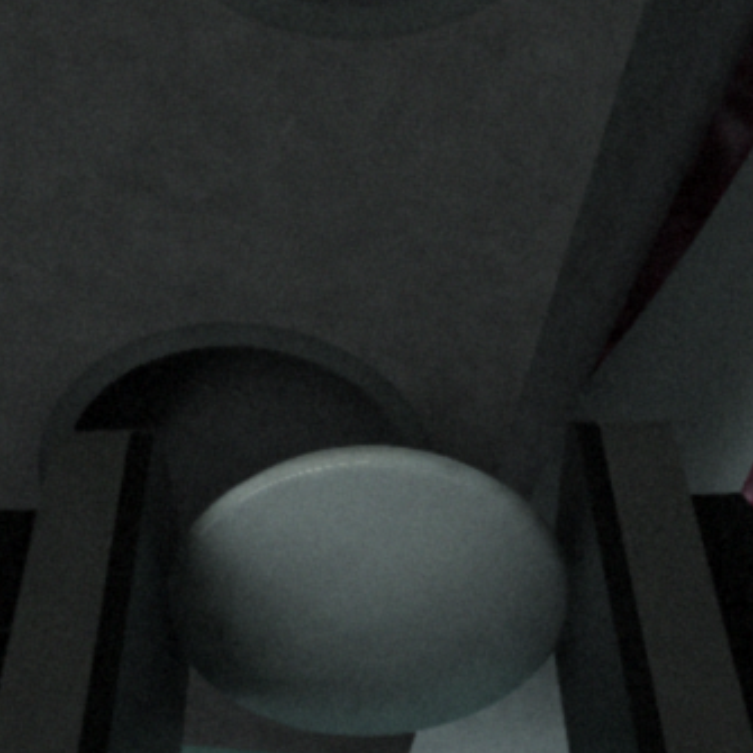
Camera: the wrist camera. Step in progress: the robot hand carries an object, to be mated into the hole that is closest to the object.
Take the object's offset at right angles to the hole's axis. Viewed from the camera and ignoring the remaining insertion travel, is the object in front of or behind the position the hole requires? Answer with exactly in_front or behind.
in_front

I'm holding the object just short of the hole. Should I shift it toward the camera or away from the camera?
I should shift it away from the camera.

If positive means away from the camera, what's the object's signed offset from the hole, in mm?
-10 mm

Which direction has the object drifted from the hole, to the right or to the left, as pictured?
It has drifted to the right.
